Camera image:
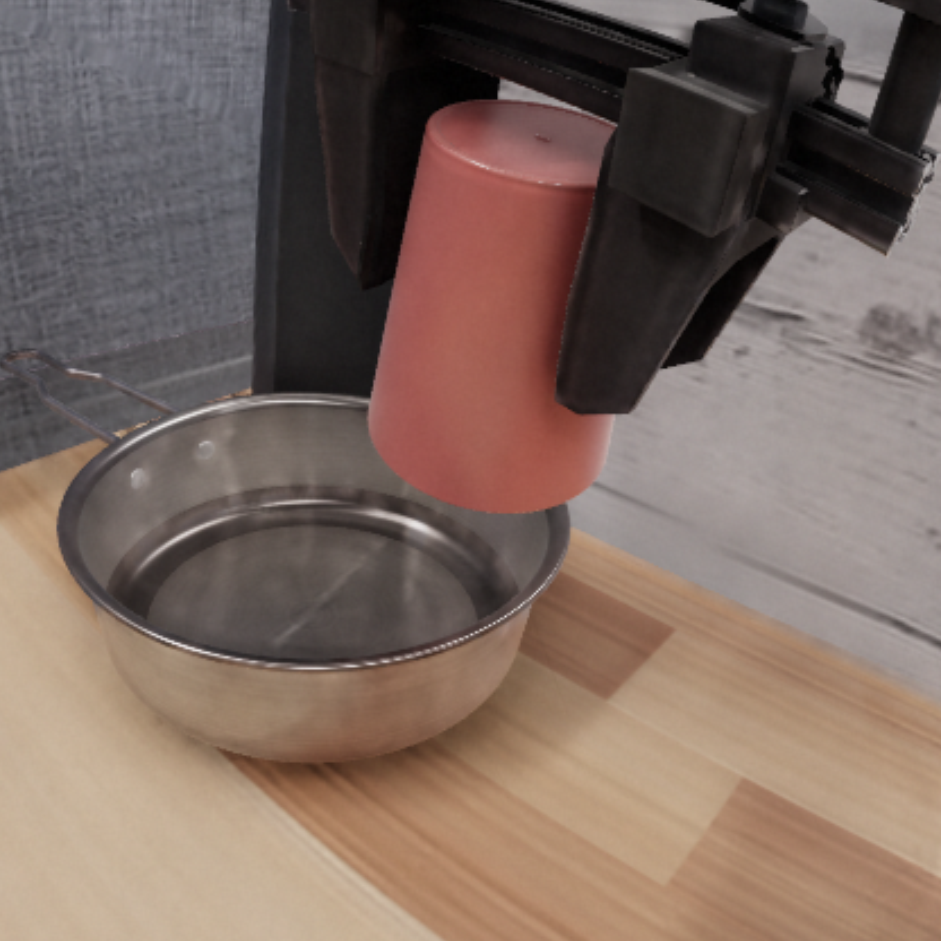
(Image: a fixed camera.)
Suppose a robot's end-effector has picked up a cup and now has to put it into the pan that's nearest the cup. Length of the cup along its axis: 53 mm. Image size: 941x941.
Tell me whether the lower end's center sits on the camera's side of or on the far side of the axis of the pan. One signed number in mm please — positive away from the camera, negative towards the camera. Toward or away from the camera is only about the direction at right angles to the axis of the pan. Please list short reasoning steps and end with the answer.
Lower end at (489, 425), pan at (312, 498)
Gap along the axis ≈ 19.6 mm
Pushed straight in, it lands at (477, 521)
Its miss has a component of 12.5 px towards the camera
Scale that way ≈ 2.77 px/mm
Offset = 12.5 / 2.77 = 4.5 mm
Final answer: -4.5
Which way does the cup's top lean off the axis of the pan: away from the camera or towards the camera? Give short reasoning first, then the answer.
If it were straight, the cup would be seen about 65° from end-on
It's seen about 50° from end-on
Its top leans 65 - 50 = 15° towards the camera, so its lower end points away from the camera
Final answer: Towards
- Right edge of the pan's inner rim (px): (547, 512)
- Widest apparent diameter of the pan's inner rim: 473 px
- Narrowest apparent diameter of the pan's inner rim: 252 px
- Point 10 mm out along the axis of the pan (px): (313, 451)
